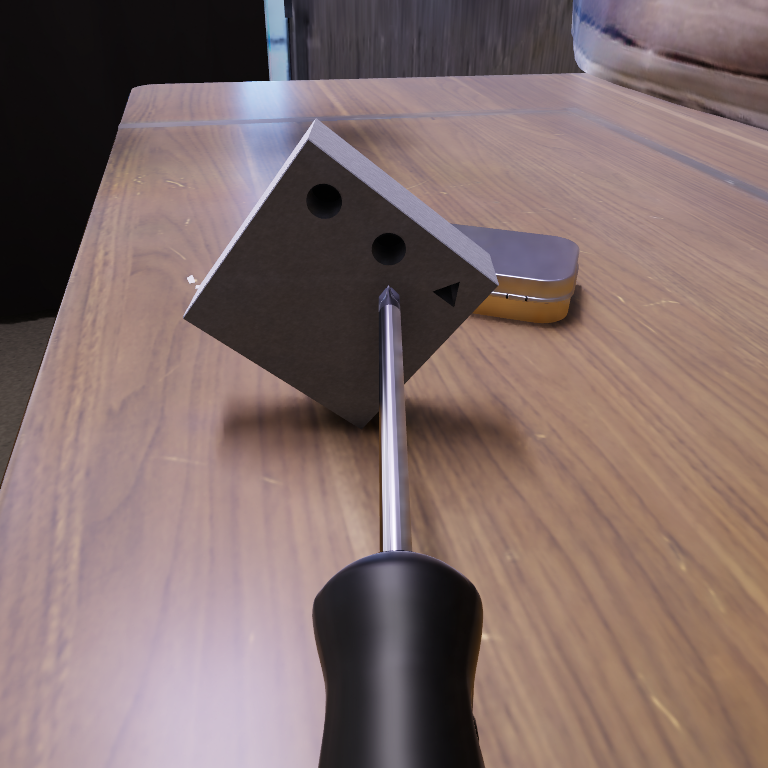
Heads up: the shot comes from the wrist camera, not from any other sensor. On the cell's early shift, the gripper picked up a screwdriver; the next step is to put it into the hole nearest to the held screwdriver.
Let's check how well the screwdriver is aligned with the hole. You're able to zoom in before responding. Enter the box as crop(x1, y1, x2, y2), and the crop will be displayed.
crop(310, 220, 460, 370)
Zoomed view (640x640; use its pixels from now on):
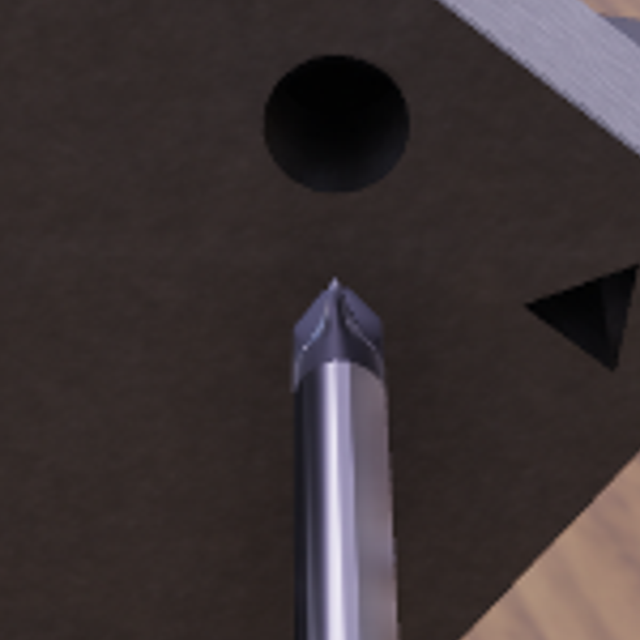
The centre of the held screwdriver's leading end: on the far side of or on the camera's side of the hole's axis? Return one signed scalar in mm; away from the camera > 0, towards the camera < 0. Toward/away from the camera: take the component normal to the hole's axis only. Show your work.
Leading end at (336, 290), hole at (336, 125)
Gap along the axis ≈ 23.9 mm
Pushed straight in, it lands at (337, 153)
Its miss has a component of 28.6 px away from the camera
Scale that way ≈ 12.62 px/mm
Offset = 28.6 / 12.62 = 2.3 mm
Answer: +2.3
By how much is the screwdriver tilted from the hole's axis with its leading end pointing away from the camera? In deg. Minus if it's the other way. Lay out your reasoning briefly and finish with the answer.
Leading end at (336, 290)
30 mm back along its center line: (342, 543)
If it were straight, that would be at (336, 506)
The difference has a component of 37.8 px away from the camera
At about 14.56 px/mm, that's 37.8 / 14.56 = 2.6 mm
Its tail end leans asin(2.6 / 30) = 5° that way, so its leading end points towards the camera
Answer: -5
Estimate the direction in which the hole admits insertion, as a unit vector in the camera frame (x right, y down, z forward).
[0.01, -0.54, 0.84]
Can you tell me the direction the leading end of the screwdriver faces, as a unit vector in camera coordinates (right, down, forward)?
[-0.01, -0.61, 0.79]
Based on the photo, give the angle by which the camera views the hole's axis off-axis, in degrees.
22
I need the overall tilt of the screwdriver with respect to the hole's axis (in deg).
5
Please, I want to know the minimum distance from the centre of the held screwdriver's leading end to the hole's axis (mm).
2.3
